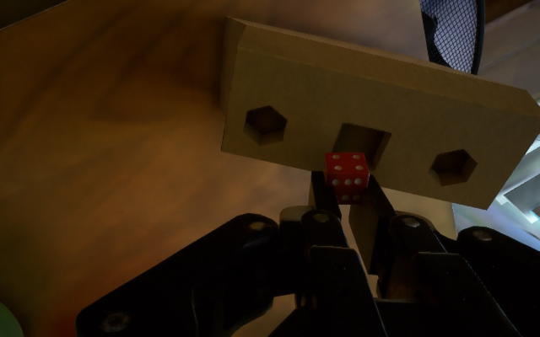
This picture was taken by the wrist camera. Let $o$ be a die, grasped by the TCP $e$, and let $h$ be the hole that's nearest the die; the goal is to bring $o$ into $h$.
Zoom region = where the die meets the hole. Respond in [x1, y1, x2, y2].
[250, 70, 400, 220]
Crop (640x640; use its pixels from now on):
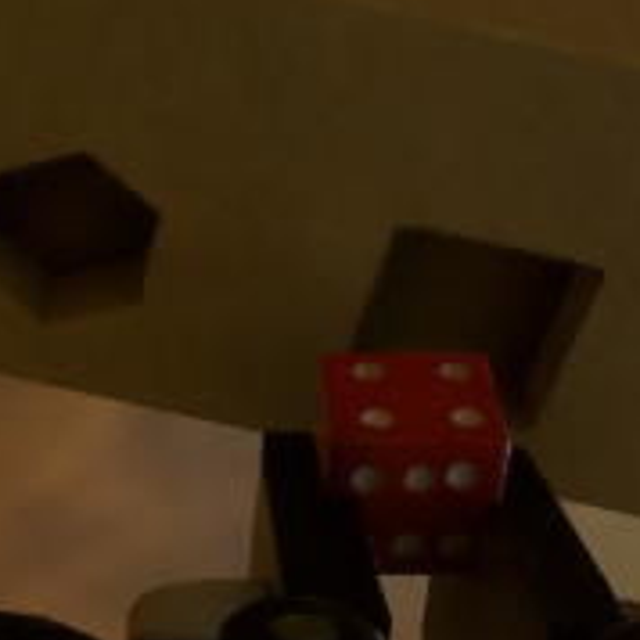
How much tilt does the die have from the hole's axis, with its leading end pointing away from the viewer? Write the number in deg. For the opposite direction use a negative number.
2
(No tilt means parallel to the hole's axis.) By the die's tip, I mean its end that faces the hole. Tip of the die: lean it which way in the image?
Right
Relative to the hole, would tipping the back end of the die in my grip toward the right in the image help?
No
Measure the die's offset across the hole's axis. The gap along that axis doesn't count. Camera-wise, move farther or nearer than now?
Farther
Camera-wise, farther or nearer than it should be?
Nearer
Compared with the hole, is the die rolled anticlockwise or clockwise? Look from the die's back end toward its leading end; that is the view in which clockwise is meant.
anticlockwise
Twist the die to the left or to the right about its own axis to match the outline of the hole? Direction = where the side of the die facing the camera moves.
right
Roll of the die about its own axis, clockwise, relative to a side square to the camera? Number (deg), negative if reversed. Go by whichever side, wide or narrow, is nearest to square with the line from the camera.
17
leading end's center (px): (393, 417)
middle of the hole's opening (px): (467, 331)
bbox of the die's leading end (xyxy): [306, 348, 485, 482]
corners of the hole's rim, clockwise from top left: (392, 220), (608, 269), (536, 434), (334, 389)
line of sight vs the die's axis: 34°
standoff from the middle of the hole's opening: 15 mm
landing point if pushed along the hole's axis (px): (389, 325)
